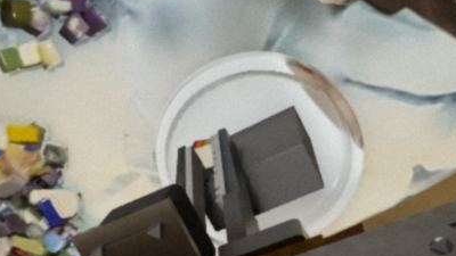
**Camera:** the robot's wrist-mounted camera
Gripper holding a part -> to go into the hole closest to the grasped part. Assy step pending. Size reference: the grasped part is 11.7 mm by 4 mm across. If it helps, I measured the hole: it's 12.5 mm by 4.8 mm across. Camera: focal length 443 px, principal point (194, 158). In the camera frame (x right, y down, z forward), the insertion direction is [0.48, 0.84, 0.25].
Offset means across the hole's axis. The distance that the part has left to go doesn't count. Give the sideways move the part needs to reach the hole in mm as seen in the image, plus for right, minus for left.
-3.0 mm

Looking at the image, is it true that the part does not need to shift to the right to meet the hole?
Yes

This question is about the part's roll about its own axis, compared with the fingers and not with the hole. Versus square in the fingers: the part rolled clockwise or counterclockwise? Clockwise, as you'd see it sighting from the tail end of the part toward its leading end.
Clockwise

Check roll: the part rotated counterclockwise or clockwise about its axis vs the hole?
Clockwise

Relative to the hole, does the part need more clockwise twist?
No.

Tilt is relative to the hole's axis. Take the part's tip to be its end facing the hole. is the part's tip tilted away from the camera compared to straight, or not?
yes

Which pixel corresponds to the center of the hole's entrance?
(216, 176)

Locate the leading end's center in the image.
(216, 164)

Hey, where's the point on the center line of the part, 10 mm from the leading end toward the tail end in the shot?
(207, 149)

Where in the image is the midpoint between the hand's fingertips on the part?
(207, 148)

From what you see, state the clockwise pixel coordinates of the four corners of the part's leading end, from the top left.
(207, 163), (229, 160), (226, 166), (205, 168)

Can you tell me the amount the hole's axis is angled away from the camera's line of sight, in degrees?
72°

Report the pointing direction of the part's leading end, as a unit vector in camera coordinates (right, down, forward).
[0.44, 0.73, 0.52]

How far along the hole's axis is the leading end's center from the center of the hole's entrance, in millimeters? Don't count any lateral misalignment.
4.0 mm

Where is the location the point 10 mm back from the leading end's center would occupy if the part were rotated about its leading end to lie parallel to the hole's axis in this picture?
(206, 146)

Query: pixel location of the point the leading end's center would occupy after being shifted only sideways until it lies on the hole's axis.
(212, 169)

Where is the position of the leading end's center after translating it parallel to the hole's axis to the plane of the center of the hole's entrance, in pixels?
(220, 172)
